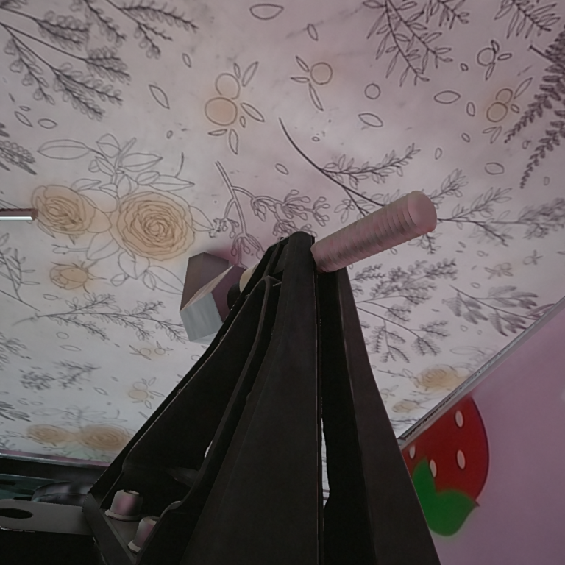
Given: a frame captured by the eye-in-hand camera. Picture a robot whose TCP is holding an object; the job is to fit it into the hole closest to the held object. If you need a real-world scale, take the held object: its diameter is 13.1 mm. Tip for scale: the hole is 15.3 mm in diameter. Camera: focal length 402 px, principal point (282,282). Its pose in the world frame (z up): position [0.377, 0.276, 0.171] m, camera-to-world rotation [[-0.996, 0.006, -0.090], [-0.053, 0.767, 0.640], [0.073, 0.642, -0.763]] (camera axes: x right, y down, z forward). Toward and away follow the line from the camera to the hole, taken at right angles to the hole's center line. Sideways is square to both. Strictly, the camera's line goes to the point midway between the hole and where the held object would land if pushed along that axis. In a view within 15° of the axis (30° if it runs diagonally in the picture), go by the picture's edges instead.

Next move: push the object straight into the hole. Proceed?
No. Swing the object's tail end 5.6° towards the camera, pivoting on its leading end. Move the object 2 mm down in the image and 4 mm away from the camera. Then push it straight in.
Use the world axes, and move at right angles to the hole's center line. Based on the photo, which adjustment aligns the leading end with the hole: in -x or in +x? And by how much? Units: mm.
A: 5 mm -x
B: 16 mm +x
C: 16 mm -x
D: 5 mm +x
A
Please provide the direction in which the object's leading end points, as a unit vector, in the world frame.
[0.47, 0.73, -0.50]
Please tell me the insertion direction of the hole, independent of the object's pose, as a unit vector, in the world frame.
[0.38, 0.74, -0.55]
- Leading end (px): (257,287)
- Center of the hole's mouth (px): (247,300)
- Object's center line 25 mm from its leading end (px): (304,265)
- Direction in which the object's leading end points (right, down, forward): [-0.54, 0.24, 0.81]
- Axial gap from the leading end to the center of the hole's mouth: 20 mm
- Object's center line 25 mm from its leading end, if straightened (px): (297,267)
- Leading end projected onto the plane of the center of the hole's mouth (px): (234,299)
